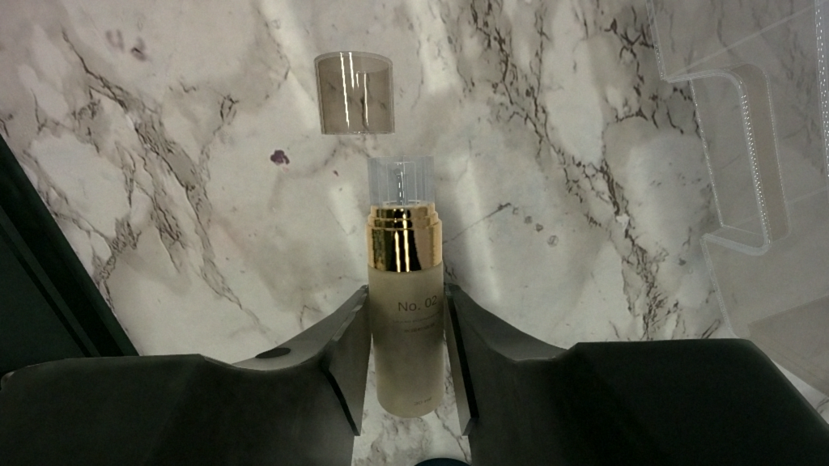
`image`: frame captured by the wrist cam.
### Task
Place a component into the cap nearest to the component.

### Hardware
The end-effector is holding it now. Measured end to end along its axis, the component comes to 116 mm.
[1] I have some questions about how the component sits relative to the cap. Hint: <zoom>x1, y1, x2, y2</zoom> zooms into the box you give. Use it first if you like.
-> <zoom>230, 60, 540, 370</zoom>
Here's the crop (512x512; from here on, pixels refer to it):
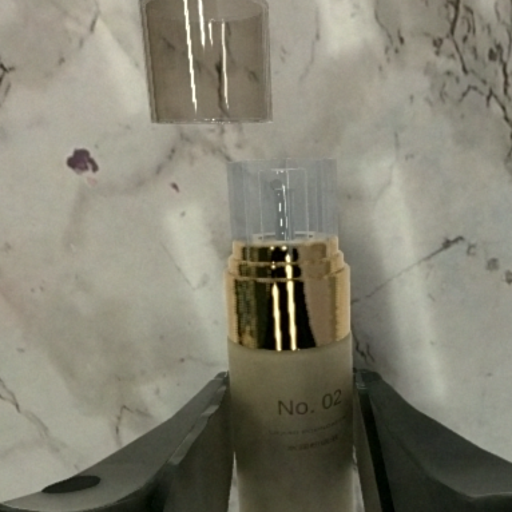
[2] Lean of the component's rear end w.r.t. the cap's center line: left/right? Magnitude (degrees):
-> 0°
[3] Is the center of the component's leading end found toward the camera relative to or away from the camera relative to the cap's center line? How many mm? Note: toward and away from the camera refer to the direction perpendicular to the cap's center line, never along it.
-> Unclear from this view: probably between 25 mm toward and 2 mm toward. A closer look or another angle would help.
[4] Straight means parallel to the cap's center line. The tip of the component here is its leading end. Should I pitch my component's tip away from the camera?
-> No.
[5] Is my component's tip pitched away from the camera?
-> Yes.
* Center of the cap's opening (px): [213, 123]
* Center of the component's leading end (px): [281, 160]
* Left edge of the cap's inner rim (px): [155, 123]
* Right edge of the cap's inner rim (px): [269, 122]
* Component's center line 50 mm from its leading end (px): [289, 346]
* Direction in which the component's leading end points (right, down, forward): [-0.03, -0.97, -0.22]
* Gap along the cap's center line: 10 mm
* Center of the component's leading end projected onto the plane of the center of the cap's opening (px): [280, 120]
